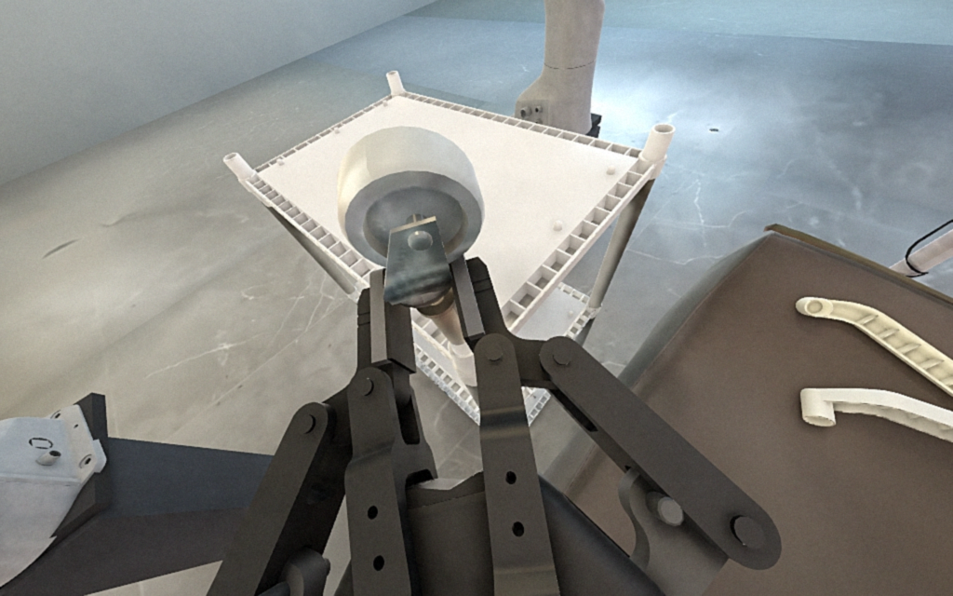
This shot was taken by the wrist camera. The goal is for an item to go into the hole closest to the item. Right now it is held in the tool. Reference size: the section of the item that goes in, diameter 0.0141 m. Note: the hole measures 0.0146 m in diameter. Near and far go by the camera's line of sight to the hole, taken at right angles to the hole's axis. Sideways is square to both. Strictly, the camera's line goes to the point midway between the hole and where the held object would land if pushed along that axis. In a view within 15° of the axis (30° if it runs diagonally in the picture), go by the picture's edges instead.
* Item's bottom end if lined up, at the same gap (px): [462, 340]
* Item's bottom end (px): [459, 335]
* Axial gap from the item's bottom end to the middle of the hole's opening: 3.0 mm
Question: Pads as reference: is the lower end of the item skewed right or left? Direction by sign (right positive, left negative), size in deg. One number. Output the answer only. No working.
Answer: -2
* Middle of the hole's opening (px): [463, 342]
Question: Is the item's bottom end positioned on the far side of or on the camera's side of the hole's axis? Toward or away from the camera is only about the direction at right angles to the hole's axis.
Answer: Far side
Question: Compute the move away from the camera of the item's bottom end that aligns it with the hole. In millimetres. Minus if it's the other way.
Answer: -3.8
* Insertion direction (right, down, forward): [0.14, 0.55, 0.82]
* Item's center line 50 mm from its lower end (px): [439, 298]
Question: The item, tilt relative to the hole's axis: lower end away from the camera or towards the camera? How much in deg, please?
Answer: Away, 7 degrees
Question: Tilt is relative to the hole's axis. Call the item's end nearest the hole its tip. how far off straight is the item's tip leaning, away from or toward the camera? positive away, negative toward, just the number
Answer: +7°
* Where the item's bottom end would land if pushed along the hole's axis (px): [460, 338]
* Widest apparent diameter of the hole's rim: 26 px
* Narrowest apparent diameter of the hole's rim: 23 px
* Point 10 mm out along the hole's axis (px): [460, 335]
